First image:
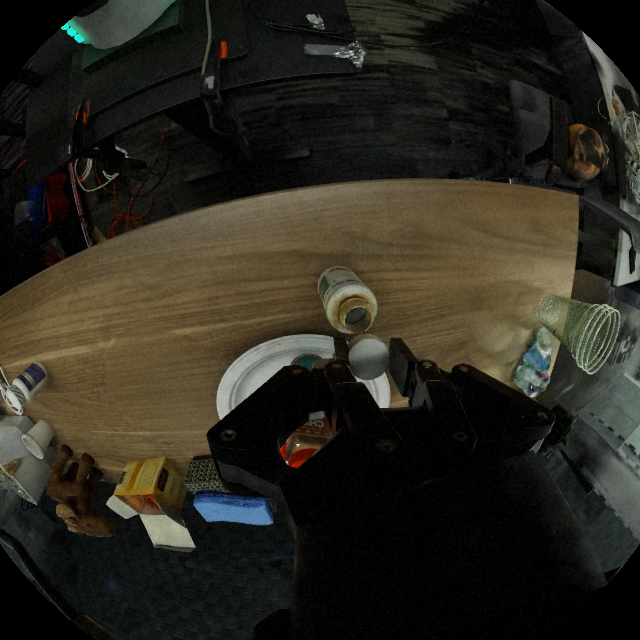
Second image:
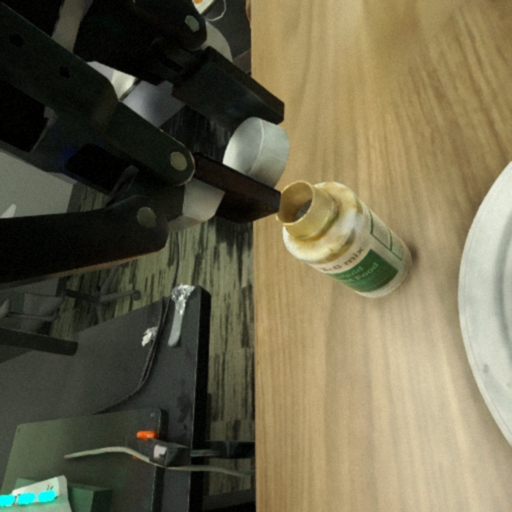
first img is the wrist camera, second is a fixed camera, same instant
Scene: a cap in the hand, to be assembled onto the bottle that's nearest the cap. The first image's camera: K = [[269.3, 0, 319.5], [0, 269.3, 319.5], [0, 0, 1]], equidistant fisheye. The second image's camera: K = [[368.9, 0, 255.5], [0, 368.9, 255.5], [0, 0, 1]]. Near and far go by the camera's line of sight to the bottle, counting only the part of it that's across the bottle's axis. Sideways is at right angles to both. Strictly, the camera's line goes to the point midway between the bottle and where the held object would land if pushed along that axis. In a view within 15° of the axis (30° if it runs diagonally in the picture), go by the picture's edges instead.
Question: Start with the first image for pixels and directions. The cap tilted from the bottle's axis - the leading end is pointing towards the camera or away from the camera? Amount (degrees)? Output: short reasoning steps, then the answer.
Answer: If it were straight, the cap would be seen about 34° from end-on
It's seen about 20° from end-on
Its rear end leans 34 - 20 = 14° towards the camera, so its leading end points away from the camera
Answer: away, 14°

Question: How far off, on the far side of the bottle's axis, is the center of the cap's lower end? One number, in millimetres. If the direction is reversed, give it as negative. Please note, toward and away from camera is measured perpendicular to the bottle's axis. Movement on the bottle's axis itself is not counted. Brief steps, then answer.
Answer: The first image: leading end at [365, 354], bottle at [358, 320]
The second image: leading end at [266, 163], bottle at [293, 202]
Let g be the gap along the axis, d the offset away from the first image's camera, and s the offset to the right in the first image
s ≈ -6.9 mm
In the first image it looks 21.4 mm out along the axis: 0.46 g + 0.89 d + 0.03 s = 21.4
In the second image it looks 16.6 mm out along the axis: 0.72 g - 0.22 d + 0.66 s = 16.6
Solving: g = 31.8 mm, d = 7.9 mm
Answer: 7.9

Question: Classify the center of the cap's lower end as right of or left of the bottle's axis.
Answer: left
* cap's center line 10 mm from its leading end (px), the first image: [368, 359]
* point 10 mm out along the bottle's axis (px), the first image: [361, 325]
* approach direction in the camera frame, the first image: [-0.10, -0.39, 0.91]
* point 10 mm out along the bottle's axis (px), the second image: [280, 192]
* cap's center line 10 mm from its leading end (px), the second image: [243, 154]
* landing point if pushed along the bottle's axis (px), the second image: [312, 200]
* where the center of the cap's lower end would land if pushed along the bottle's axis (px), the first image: [354, 333]

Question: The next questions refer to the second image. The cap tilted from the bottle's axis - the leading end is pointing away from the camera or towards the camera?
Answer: towards

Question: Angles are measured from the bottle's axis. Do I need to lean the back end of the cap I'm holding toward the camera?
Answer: Yes.

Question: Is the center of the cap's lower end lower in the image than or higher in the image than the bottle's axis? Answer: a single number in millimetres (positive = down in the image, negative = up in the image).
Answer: -5.8

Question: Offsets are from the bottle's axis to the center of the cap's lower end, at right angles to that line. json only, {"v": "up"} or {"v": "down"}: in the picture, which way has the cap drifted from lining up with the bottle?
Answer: {"v": "up"}
